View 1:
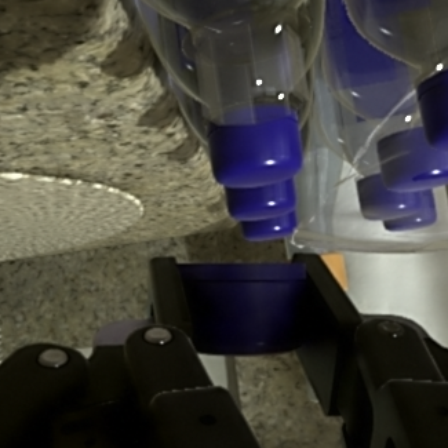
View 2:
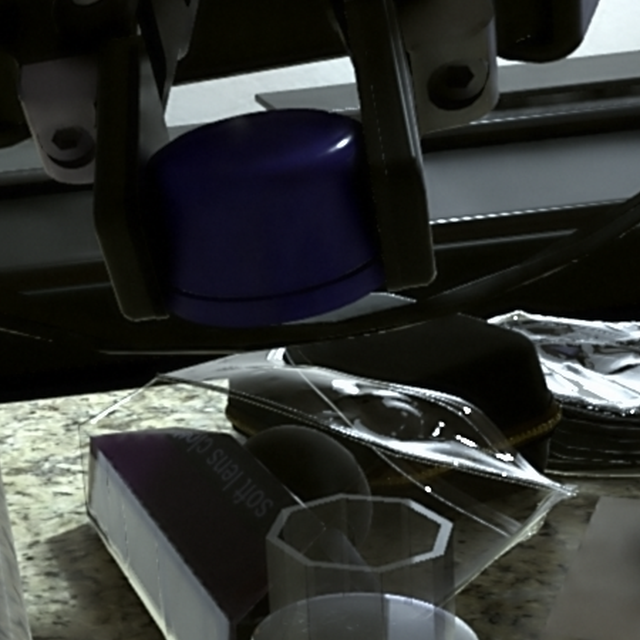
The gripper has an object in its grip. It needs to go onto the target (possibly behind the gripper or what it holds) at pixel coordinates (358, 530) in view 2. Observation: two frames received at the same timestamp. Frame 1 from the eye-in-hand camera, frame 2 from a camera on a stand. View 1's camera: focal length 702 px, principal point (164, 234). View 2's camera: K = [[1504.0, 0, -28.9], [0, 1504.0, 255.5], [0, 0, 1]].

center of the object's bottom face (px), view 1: (238, 263)
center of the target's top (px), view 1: (255, 108)
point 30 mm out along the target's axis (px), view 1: (273, 230)
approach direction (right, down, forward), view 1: [-0.12, -0.98, 0.15]
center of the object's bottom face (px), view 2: (276, 277)
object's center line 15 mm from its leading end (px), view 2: (257, 173)
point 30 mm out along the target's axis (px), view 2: (350, 325)
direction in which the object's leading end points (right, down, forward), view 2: [0.23, 0.92, 0.33]
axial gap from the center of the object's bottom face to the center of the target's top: 36.9 mm
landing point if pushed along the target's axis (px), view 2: (290, 529)
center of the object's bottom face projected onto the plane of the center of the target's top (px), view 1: (218, 111)

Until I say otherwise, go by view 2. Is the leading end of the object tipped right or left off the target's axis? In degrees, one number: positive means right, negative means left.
+6.1

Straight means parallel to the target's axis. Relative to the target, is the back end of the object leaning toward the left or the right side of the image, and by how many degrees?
Toward the left side, 6.1 degrees

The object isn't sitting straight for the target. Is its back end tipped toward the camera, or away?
Toward

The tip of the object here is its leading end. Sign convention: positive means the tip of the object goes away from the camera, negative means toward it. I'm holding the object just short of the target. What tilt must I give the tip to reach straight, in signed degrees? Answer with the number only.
-6.9

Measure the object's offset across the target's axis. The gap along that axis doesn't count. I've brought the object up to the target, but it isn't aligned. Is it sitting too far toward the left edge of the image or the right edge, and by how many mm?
The left edge, 9.4 mm

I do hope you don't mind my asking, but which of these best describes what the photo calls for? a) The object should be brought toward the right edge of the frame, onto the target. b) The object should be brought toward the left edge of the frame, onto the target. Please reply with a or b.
a

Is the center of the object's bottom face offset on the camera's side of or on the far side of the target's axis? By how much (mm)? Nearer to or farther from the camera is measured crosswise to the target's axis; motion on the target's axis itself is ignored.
far side, 0.6 mm

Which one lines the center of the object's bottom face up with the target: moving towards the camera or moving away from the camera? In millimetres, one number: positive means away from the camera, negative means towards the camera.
-0.6

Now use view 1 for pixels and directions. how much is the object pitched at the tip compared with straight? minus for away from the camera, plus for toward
+5.5°

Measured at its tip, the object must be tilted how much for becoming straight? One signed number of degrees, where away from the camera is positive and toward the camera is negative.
+5.5°

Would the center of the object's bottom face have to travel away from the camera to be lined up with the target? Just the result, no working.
yes

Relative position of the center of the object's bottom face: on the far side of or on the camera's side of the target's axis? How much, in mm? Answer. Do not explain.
camera's side, 2.6 mm

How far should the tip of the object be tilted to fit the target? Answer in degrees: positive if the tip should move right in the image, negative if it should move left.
-7.4°

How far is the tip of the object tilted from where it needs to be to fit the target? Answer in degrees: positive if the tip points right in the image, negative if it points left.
+7.4°
